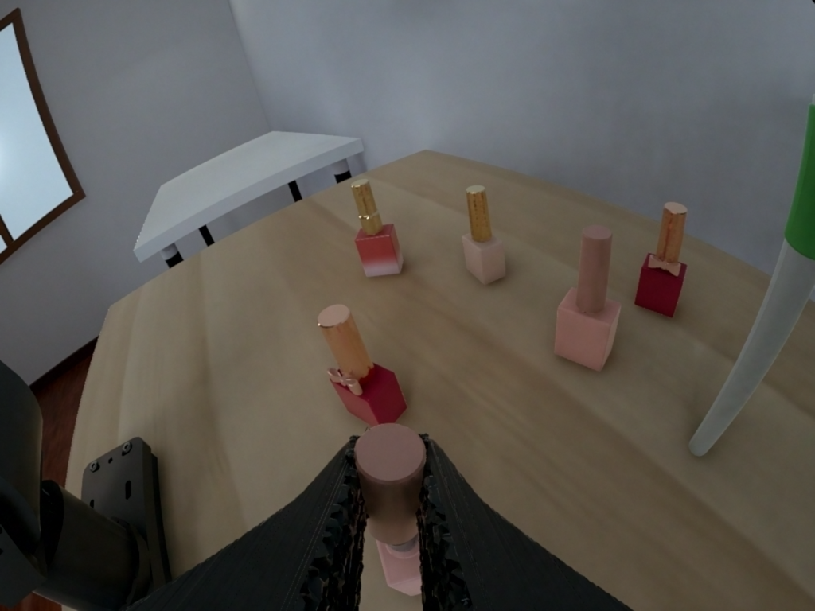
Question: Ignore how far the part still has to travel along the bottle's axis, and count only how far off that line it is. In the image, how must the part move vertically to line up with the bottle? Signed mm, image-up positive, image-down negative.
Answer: -1 mm
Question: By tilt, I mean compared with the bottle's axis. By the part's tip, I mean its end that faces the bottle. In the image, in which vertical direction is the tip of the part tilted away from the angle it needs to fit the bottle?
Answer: Down
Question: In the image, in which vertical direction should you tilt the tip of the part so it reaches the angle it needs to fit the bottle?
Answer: Up
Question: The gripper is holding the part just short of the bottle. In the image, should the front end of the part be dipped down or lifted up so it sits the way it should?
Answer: up
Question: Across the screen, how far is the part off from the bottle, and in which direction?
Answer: 2 mm to the right
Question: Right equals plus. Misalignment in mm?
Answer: 2 mm
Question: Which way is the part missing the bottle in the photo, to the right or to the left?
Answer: It's missing it to the right.
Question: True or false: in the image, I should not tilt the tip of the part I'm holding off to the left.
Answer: True
